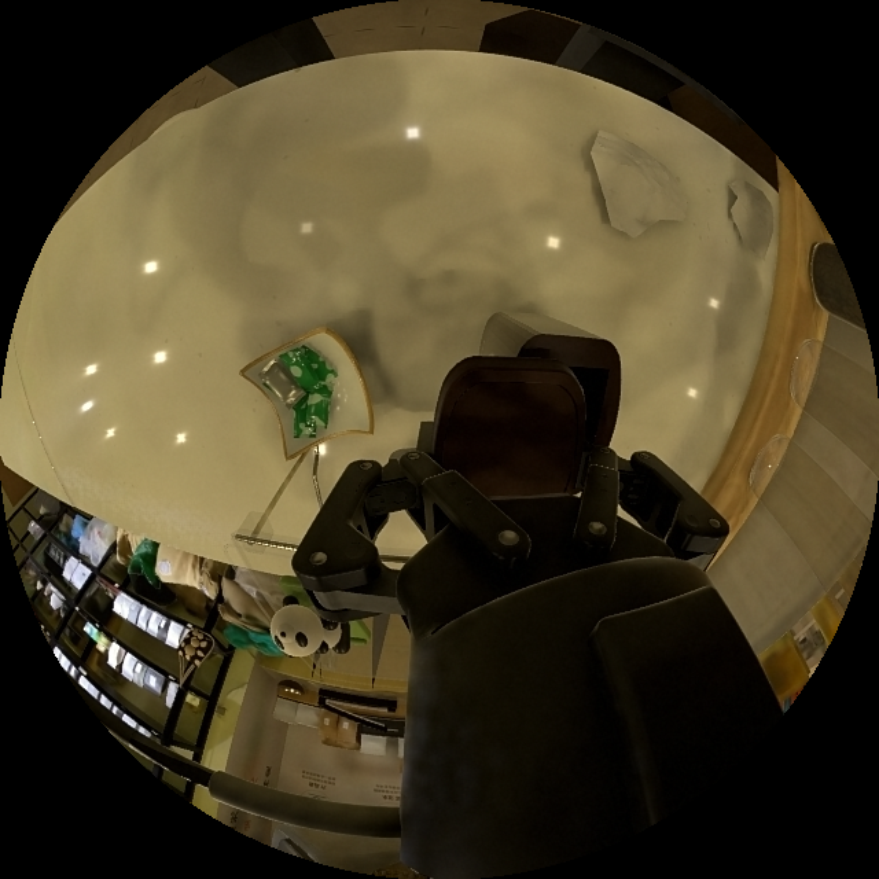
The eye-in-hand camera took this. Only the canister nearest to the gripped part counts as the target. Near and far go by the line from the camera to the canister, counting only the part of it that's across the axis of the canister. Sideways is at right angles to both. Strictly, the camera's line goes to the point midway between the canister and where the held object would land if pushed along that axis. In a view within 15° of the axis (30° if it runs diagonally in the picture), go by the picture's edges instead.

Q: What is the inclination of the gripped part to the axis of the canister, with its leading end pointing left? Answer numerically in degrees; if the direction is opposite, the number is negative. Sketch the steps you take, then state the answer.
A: Leading end at (505, 457)
10 mm back along its center line: (509, 469)
If it were straight, that would be at (509, 469)
The difference has a component of 0.2 px left
At about 2.2 px/mm, that's 0.2 / 2.2 = 0.1 mm
Its tail end leans asin(0.1 / 10) = 1° that way, so its leading end points right
So: -1
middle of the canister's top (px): (562, 426)
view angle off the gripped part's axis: 35 degrees
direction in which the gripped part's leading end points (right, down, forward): [0.01, -0.49, 0.87]
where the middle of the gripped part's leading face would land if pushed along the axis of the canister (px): (502, 448)
